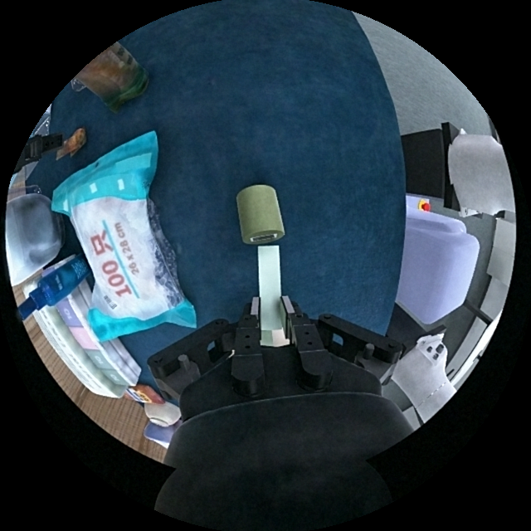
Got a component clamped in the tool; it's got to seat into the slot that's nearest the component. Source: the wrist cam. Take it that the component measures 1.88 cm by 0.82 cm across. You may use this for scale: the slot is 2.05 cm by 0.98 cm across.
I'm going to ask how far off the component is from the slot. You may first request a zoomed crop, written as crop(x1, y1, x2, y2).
crop(190, 190, 320, 320)
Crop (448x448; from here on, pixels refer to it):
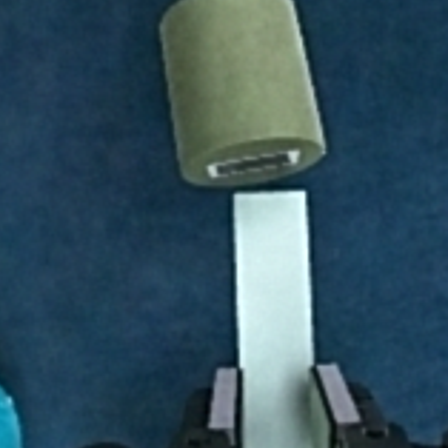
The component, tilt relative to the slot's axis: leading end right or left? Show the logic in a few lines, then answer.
Leading end at [269, 196]
50 mm back along its center line: [276, 382]
If it were straight, that would be at [302, 379]
The difference has a component of 25.8 px left
At about 3.8 px/mm, that's 25.8 / 3.8 = 6.8 mm
Its back end leans asin(6.8 / 50) = 8° that way, so its leading end points right
Final answer: right
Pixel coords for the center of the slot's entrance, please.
[253, 164]
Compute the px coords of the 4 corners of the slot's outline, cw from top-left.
[214, 165], [291, 152], [290, 163], [217, 175]
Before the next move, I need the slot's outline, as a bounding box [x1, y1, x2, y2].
[214, 152, 291, 175]
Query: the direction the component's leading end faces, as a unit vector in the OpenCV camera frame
[-0.04, -0.99, 0.14]
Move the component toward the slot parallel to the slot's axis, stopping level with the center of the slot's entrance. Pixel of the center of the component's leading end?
[263, 166]
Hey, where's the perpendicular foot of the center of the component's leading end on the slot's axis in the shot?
[259, 194]
